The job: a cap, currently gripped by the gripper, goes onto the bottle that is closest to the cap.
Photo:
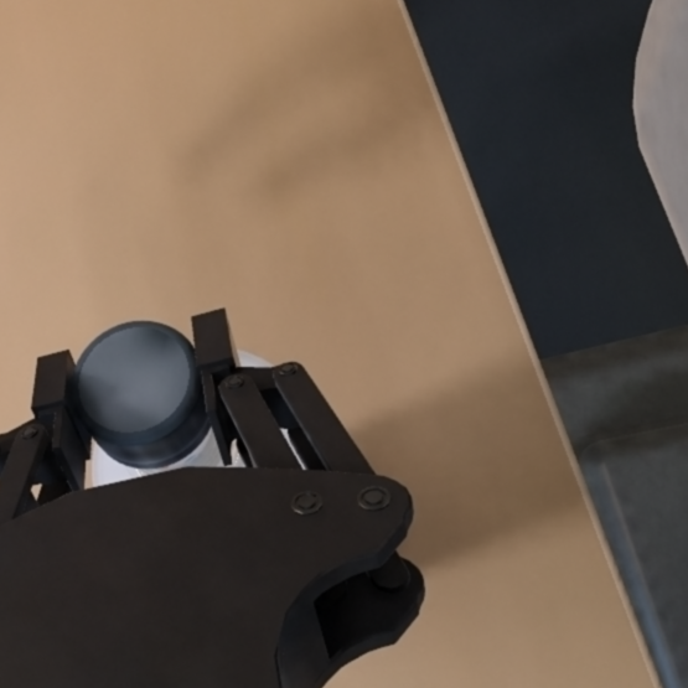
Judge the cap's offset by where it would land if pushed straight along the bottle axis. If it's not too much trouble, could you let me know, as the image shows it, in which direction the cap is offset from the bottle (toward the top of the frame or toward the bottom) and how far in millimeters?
Toward the top of the frame, 2.1 mm

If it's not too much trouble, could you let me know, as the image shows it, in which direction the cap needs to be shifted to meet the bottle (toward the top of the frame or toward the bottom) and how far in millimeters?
Toward the bottom of the frame, 2.1 mm

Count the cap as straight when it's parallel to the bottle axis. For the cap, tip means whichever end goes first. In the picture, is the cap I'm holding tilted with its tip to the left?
Yes

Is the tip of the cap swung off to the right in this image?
No.

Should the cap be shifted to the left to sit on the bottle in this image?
No

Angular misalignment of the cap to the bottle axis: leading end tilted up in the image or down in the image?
down

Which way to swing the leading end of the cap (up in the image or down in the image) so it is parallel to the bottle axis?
up
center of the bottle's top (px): (165, 423)
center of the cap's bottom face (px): (152, 408)
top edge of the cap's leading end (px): (152, 350)
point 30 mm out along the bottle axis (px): (127, 388)
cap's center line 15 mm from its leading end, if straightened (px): (133, 390)
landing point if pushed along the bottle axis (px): (160, 416)
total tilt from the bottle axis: 6°
